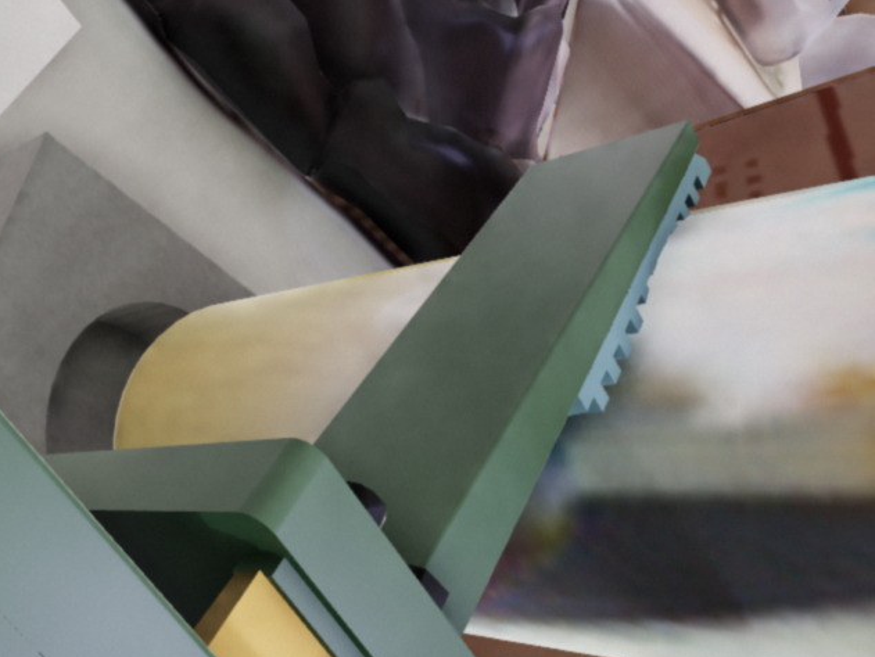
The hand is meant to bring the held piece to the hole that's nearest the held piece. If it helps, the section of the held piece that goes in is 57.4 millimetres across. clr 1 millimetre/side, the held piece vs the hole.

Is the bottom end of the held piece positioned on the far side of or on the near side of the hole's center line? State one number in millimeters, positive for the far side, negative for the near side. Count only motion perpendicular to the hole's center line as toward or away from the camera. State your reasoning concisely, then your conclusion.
Leading end at (229, 442), hole at (165, 438)
Gap along the axis ≈ 13.6 mm
Pushed straight in, it lands at (183, 450)
Its miss has a component of 16.3 px to the far side
Scale that way ≈ 3.53 px/mm
Offset = 16.3 / 3.53 = 4.6 mm
=> 4.6

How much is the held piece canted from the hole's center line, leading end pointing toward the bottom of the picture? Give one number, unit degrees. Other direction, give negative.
-6

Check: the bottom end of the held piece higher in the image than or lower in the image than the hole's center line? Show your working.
Leading end at (229, 442), hole at (165, 438)
Gap along the axis ≈ 13.6 mm
Pushed straight in, it lands at (183, 450)
Its miss has a component of 14.7 px toward the bottom of the picture
Scale that way ≈ 4.76 px/mm
Offset = 14.7 / 4.76 = 3.1 mm
=> Lower

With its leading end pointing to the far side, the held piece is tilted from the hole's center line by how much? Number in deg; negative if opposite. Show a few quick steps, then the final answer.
If it were straight, the held piece would be seen about 46° from end-on
It's seen about 37° from end-on
Its rear end leans 46 - 37 = 9° to the near side, so its leading end points to the far side
=> 9
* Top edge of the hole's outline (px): (146, 300)
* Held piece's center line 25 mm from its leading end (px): (309, 442)
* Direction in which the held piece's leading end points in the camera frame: [-0.69, 0.13, 0.72]
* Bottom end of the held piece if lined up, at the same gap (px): (211, 430)
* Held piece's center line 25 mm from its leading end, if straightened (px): (322, 427)
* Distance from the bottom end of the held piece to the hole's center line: 5.5 mm
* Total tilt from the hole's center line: 11 deg
